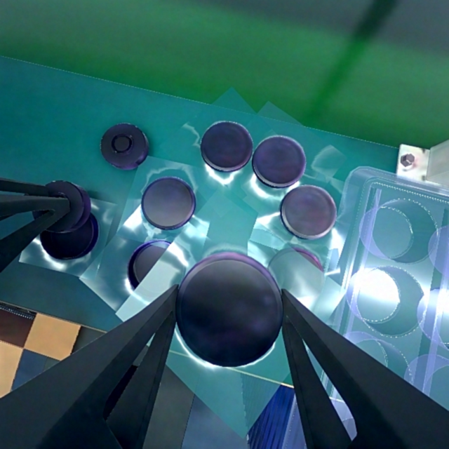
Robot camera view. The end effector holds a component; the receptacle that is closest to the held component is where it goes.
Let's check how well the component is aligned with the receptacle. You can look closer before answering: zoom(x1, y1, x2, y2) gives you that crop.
zoom(20, 120, 190, 290)
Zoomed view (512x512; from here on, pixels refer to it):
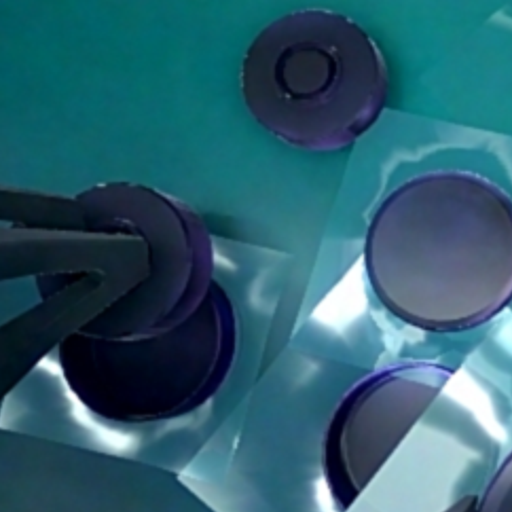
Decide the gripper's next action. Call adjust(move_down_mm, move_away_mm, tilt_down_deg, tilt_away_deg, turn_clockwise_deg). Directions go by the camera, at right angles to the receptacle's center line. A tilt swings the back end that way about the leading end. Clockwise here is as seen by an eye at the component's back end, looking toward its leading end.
adjust(27.5, 2.0, -1, 0, 0)
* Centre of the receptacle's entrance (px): [139, 339]
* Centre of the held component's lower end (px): [143, 265]
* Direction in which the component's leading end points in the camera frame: [0.01, 0.08, 1.00]
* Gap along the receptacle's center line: 7 mm
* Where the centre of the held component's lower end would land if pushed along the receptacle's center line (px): [160, 268]
